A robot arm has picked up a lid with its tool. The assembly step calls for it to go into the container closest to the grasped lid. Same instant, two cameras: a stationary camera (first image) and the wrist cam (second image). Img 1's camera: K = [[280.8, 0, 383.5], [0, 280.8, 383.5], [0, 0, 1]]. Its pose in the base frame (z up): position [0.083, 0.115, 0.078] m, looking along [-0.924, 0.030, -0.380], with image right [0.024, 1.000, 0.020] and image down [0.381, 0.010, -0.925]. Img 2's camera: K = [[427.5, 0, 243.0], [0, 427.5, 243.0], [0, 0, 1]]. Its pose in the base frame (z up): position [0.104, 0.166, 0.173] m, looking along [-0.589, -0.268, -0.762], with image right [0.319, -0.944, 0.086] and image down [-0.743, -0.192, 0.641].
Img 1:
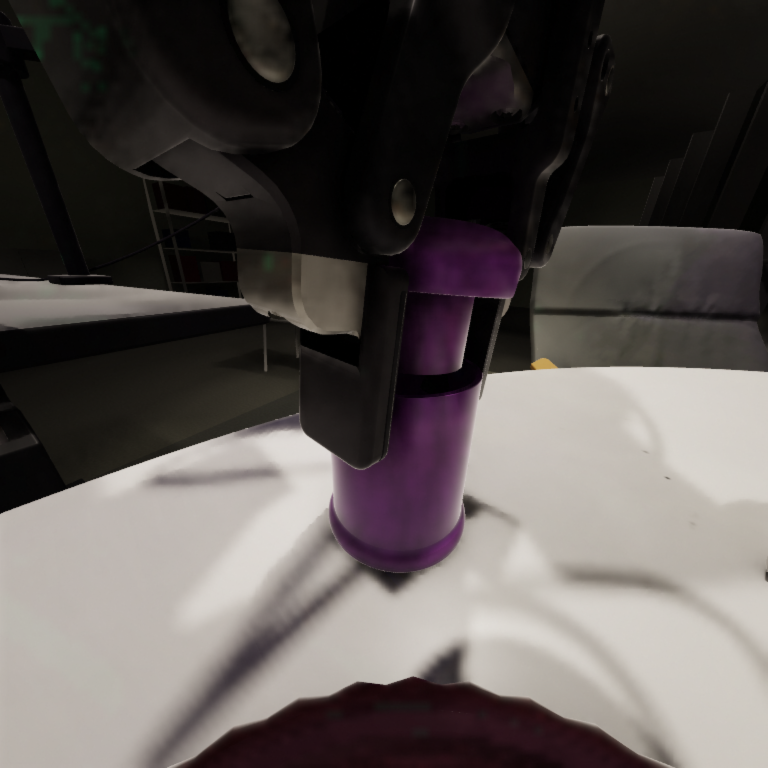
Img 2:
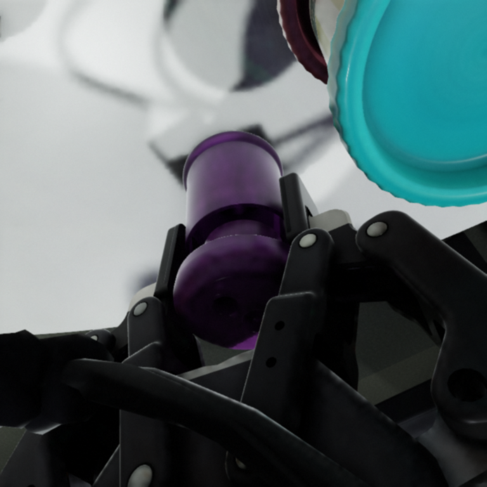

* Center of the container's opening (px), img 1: [403, 365]
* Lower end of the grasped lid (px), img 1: [406, 357]
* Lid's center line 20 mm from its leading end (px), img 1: [415, 277]
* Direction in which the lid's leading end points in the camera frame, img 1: [-0.08, 0.93, 0.35]
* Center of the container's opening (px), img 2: [242, 250]
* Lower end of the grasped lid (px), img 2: [243, 251]
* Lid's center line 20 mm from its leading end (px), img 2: [244, 291]
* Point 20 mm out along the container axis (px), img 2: [247, 289]
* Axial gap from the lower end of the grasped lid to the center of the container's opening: 3.1 mm
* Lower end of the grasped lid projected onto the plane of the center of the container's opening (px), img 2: [243, 245]
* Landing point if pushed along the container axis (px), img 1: [406, 368]
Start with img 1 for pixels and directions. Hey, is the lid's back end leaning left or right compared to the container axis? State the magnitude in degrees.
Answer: Right, 3 degrees
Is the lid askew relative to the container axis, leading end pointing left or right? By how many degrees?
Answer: Left, 3 degrees
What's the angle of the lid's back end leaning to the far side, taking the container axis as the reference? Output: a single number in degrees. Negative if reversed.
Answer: 2
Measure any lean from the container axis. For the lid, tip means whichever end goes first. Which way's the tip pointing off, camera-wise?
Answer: Toward the camera.
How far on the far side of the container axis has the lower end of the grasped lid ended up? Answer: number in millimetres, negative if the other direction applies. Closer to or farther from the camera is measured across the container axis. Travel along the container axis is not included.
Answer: -2.1
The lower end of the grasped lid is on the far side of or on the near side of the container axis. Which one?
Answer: Near side
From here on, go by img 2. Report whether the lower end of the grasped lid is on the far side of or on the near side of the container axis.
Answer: Near side
